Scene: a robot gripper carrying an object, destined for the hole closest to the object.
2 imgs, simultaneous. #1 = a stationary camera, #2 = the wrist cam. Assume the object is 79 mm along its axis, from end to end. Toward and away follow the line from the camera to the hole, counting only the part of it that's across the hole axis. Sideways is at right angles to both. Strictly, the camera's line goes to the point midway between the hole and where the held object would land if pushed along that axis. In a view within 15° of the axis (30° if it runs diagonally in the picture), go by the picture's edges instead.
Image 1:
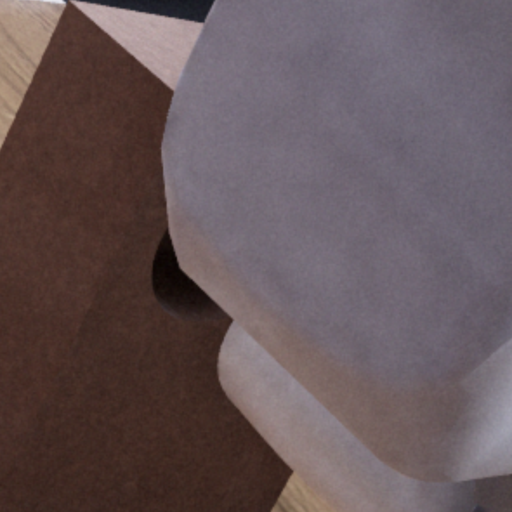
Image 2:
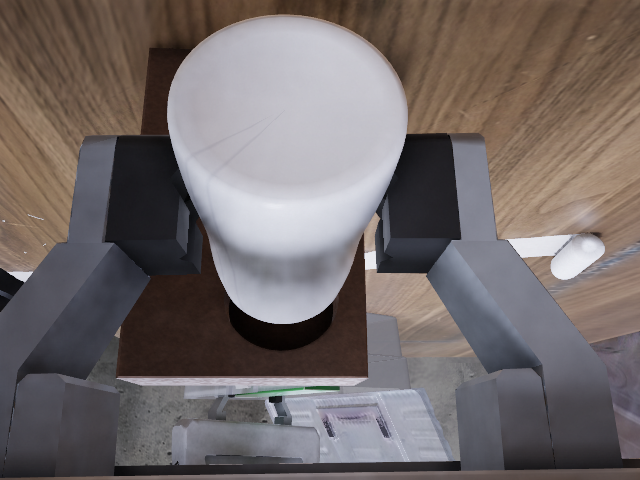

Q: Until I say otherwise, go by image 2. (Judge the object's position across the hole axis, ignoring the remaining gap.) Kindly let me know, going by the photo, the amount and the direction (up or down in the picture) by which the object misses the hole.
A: Up, 3.4 mm
